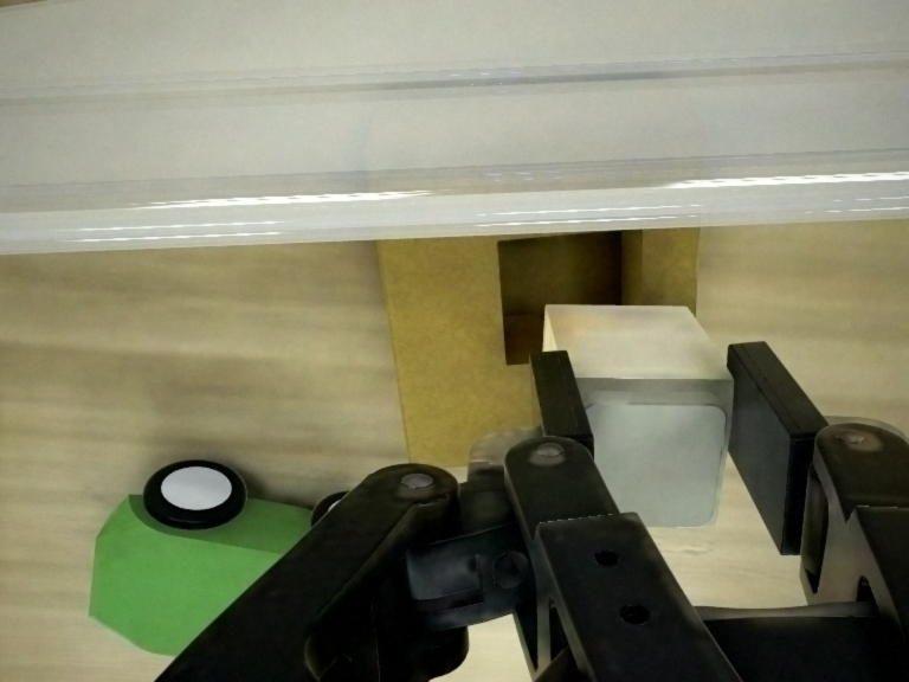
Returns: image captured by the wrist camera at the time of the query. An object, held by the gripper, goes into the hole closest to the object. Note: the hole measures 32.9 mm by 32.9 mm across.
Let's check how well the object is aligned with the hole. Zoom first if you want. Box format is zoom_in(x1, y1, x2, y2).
zoom_in(350, 140, 780, 570)
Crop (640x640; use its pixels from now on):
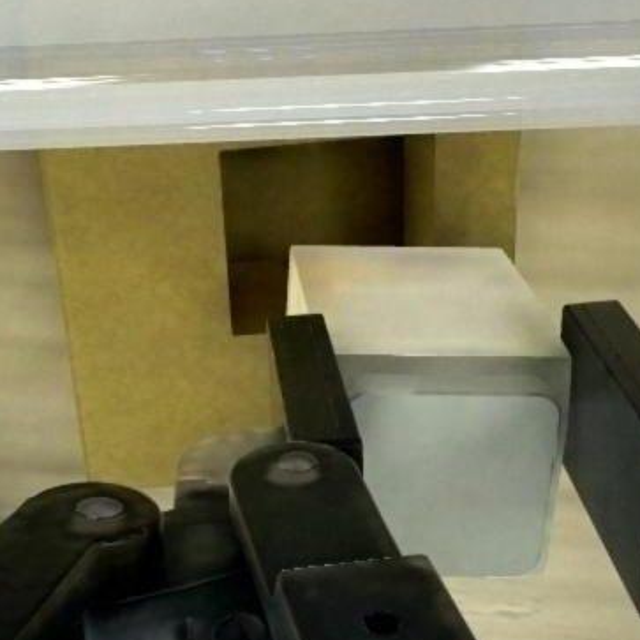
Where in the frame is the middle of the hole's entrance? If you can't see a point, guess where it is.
(329, 238)
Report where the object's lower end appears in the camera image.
(387, 342)
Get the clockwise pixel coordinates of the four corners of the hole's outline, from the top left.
(218, 150), (435, 131), (432, 319), (232, 336)
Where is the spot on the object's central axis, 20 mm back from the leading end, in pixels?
(410, 402)
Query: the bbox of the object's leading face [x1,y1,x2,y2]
[279, 244, 502, 434]
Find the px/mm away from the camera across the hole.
5.6
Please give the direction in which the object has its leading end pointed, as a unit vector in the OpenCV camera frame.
[0.01, -0.39, 0.92]
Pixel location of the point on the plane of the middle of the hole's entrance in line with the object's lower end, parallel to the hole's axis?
(375, 305)
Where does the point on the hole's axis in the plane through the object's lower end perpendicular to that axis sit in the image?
(339, 272)
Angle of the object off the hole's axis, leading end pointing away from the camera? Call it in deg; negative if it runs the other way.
6
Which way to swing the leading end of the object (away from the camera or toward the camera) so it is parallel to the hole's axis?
toward
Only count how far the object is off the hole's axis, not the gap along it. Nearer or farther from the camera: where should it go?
nearer
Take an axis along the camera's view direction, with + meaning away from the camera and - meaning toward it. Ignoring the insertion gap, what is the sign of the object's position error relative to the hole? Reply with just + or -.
+
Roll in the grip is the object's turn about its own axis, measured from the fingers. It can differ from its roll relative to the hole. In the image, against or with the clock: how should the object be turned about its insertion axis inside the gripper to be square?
against the clock
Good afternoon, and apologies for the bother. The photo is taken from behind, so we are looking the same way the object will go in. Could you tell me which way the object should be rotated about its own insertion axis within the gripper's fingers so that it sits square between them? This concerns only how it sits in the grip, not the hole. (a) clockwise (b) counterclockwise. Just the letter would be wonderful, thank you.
b
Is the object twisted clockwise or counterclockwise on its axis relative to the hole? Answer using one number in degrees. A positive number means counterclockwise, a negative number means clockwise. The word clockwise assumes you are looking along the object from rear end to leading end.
-6
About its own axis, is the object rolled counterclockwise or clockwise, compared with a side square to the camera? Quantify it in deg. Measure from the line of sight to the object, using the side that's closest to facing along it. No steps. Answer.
clockwise, 23 degrees
